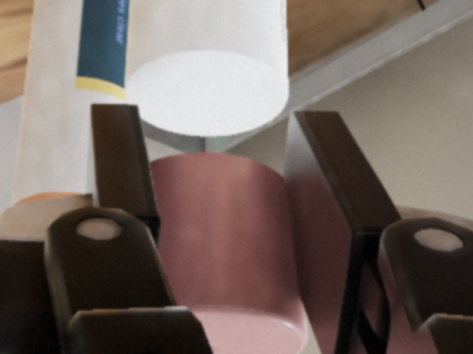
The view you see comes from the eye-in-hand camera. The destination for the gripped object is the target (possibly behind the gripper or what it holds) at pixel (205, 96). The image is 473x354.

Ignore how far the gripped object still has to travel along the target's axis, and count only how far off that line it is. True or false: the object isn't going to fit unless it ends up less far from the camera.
False
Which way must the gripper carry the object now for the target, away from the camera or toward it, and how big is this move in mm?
Away from the camera, 3 mm.
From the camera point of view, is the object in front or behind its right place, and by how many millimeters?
In front, 3 mm
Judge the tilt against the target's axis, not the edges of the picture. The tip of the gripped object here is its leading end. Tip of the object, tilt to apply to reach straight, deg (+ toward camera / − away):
4.4°
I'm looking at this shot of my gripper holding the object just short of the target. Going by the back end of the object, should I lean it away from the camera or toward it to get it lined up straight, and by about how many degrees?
Away from the camera, 4.4°
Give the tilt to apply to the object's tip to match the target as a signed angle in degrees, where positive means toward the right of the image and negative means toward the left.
+2.6°
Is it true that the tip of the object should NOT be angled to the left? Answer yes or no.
yes
